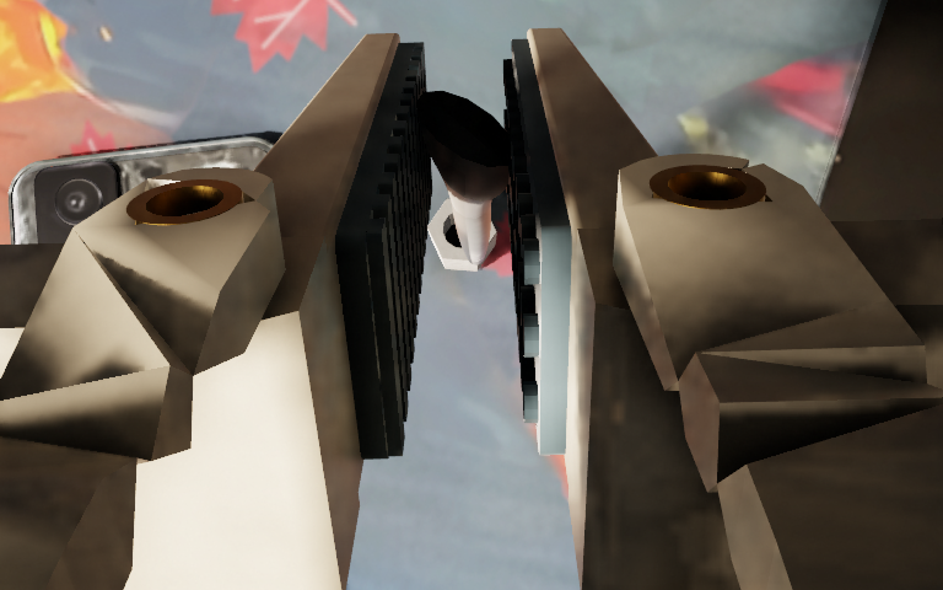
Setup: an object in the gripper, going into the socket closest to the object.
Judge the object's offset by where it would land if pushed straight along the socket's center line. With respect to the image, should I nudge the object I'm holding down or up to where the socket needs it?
up
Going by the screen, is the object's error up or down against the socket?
The error is down on the screen.
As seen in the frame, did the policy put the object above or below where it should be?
Below
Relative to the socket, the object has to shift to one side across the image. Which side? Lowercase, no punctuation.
left
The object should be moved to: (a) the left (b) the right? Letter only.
a
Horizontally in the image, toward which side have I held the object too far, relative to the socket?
The right.
